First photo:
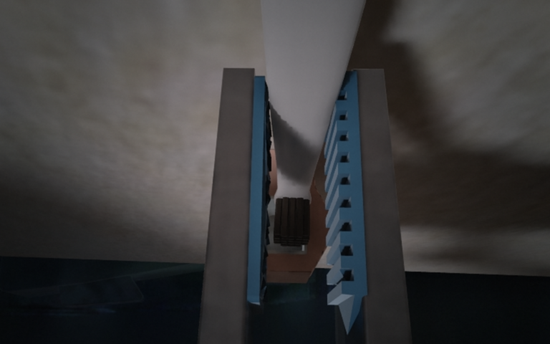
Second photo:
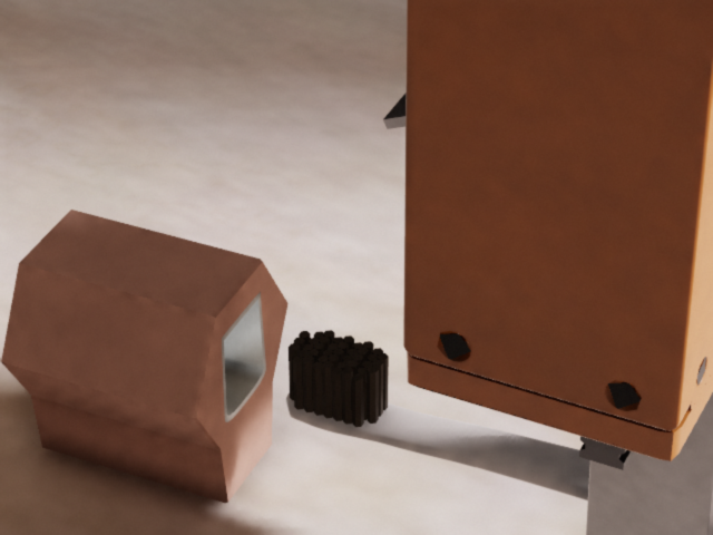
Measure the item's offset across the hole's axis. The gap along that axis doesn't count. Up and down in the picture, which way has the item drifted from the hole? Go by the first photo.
Down

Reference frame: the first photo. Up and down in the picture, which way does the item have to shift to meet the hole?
Up

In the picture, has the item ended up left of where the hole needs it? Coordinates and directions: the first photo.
No

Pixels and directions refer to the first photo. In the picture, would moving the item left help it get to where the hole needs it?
Yes

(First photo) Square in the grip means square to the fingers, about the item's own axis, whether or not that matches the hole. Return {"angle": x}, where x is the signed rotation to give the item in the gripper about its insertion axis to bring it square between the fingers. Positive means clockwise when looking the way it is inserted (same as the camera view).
{"angle": -2}
